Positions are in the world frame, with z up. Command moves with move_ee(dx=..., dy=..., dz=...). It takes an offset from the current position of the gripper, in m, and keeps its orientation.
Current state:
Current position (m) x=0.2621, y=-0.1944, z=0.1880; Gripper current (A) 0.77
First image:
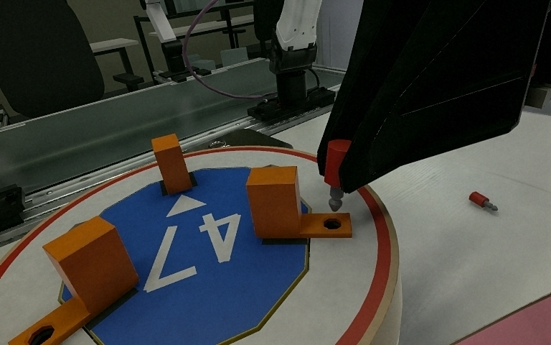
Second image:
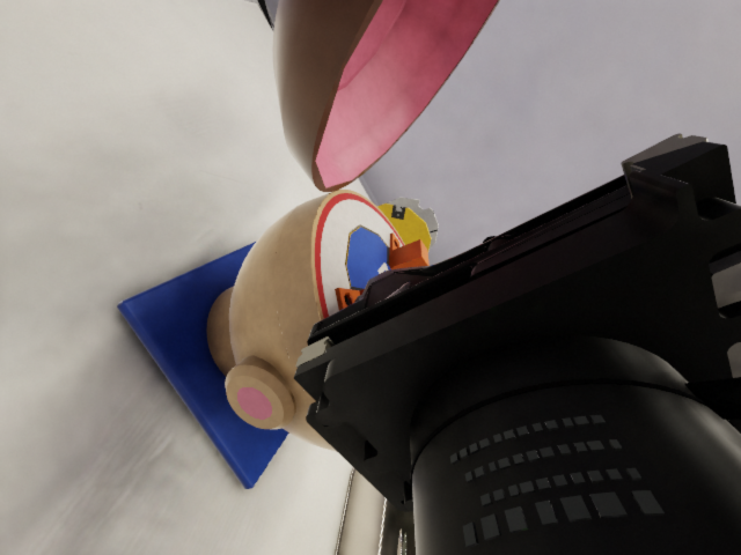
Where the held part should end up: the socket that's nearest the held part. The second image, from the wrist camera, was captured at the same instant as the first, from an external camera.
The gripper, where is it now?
x=0.2621, y=-0.1944, z=0.1880

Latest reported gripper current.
0.77 A
